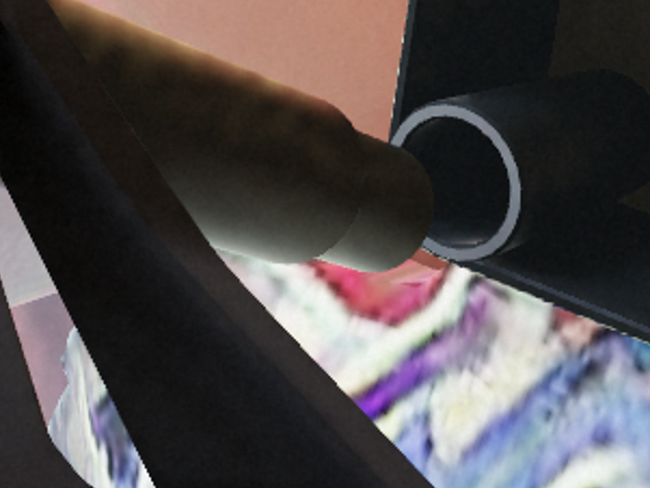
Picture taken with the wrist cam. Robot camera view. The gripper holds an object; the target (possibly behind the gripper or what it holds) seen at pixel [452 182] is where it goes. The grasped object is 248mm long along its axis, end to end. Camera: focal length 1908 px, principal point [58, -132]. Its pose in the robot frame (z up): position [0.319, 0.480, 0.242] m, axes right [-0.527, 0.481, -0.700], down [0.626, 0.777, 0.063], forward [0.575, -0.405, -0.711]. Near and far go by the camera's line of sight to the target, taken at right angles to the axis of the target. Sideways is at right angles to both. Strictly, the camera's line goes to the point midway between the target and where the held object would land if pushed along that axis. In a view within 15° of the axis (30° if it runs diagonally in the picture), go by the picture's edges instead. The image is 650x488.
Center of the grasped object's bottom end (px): [378, 208]
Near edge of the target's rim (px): [503, 165]
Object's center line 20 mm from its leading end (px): [277, 174]
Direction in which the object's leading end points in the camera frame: [0.61, 0.30, 0.73]
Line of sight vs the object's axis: 30°
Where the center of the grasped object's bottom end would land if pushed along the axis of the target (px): [448, 185]
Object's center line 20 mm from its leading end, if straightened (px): [258, 247]
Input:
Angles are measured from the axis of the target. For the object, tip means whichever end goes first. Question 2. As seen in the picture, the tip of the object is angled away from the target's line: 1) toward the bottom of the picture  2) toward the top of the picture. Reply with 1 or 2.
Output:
1
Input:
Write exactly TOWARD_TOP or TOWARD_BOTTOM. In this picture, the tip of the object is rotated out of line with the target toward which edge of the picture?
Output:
TOWARD_BOTTOM
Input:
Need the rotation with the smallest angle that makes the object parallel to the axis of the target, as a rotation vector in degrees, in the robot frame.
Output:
[-13, 17, 0]
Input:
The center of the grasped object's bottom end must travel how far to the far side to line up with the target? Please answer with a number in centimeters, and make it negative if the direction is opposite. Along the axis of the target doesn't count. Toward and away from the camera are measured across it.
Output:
-0.05
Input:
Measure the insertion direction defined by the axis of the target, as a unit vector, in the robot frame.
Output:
[0.00, 0.00, -1.00]
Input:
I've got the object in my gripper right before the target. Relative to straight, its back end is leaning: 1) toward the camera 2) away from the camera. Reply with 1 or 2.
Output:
1
